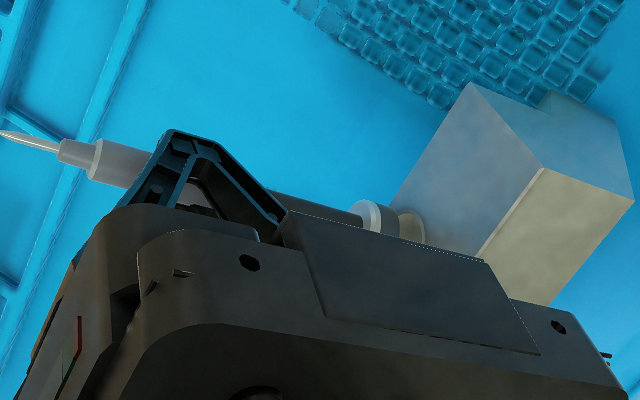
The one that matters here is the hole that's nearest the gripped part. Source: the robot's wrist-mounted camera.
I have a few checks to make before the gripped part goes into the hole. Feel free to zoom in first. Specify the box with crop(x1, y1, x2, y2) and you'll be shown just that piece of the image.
crop(310, 160, 440, 290)
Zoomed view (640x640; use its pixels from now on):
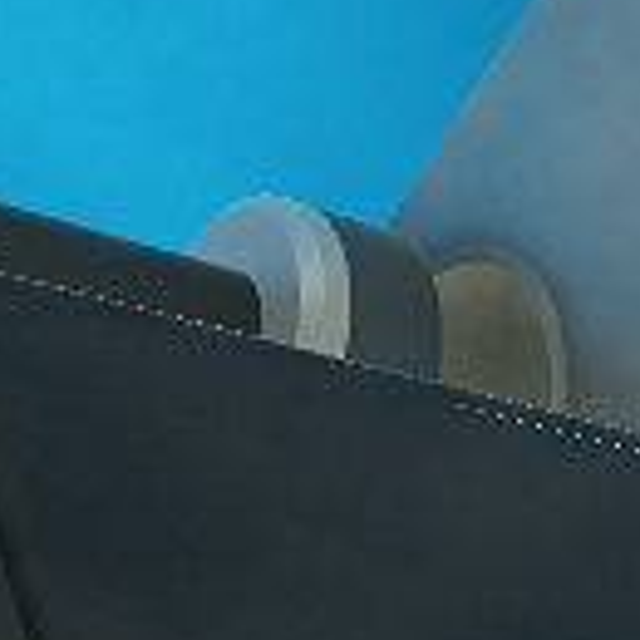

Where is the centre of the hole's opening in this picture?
[441, 434]

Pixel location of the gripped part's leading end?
[357, 384]

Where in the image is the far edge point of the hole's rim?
[349, 408]

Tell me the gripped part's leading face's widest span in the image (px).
316

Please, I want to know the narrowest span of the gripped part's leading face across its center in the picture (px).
168

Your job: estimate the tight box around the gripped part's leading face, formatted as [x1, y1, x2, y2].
[269, 231, 451, 540]

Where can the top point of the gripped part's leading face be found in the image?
[398, 231]

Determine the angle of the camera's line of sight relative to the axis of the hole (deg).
56

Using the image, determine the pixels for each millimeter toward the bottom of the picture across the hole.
19.0

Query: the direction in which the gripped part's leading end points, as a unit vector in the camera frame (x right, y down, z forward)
[0.86, 0.25, 0.45]

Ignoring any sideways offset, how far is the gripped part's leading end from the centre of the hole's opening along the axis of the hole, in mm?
1 mm

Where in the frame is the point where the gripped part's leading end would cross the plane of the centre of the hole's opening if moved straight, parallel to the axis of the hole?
[378, 390]

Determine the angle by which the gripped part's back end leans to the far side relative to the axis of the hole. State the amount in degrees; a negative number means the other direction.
1

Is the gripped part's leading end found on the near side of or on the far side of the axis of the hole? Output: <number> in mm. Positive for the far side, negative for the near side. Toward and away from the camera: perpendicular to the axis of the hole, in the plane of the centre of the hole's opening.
7
